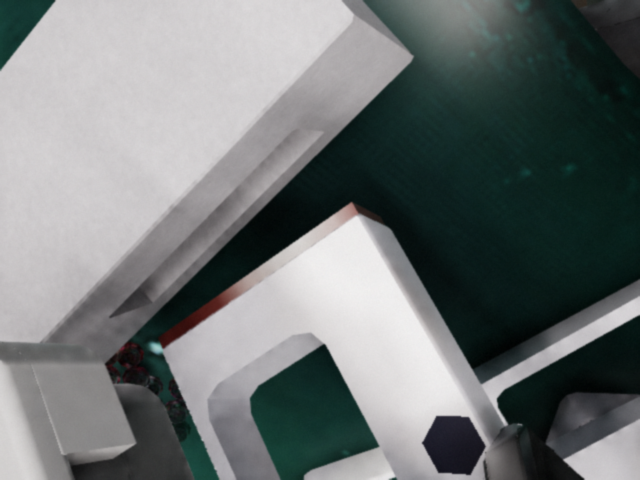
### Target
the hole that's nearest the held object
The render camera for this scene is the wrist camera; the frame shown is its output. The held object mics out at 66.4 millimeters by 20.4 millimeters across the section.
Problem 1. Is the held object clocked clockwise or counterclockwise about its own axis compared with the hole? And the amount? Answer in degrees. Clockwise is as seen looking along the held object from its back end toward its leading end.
clockwise, 2.7 degrees

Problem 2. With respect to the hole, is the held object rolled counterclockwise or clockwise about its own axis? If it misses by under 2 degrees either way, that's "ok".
clockwise

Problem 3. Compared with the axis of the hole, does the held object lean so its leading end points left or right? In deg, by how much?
right, 13.1 degrees

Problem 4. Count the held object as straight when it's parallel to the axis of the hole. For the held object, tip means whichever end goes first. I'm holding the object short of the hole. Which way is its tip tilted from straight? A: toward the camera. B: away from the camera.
B

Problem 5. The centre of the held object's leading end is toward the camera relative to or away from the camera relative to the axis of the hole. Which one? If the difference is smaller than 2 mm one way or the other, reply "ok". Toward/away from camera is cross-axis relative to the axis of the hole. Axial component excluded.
away

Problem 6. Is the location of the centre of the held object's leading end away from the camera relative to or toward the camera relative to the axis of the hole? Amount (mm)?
away, 15 mm
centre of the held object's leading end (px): (268, 277)
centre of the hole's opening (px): (215, 225)
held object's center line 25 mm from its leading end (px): (309, 359)
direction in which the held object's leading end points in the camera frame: [-0.44, -0.82, 0.36]
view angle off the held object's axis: 69.8 degrees
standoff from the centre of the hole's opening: 16 mm
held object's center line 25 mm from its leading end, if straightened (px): (329, 349)
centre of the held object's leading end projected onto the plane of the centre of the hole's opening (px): (229, 231)
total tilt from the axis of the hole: 18.4 degrees
